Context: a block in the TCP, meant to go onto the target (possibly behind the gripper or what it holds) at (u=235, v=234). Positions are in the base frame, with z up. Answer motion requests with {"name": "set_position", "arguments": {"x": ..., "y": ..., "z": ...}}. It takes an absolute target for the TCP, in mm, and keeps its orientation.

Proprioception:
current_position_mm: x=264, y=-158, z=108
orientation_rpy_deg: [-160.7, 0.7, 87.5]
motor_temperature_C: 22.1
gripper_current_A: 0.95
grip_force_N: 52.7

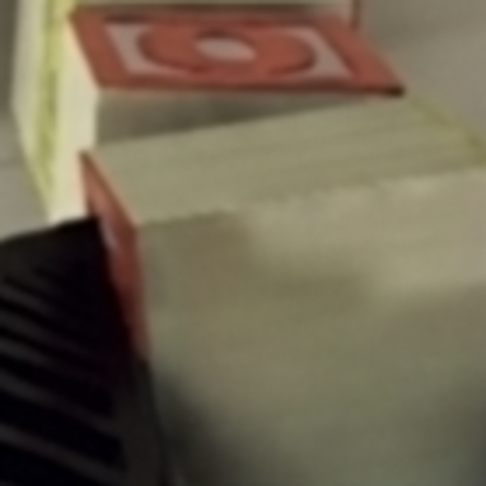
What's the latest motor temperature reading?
22.1 C

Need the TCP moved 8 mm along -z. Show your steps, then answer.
Now at x=264, y=-158, z=108
Move by x=0, y=0, z=-8
x: 264 + 0 = 264
y: -158 + 0 = -158
z: 108 - 8 = 100
Answer: {"name": "set_position", "arguments": {"x": 264, "y": -158, "z": 100}}
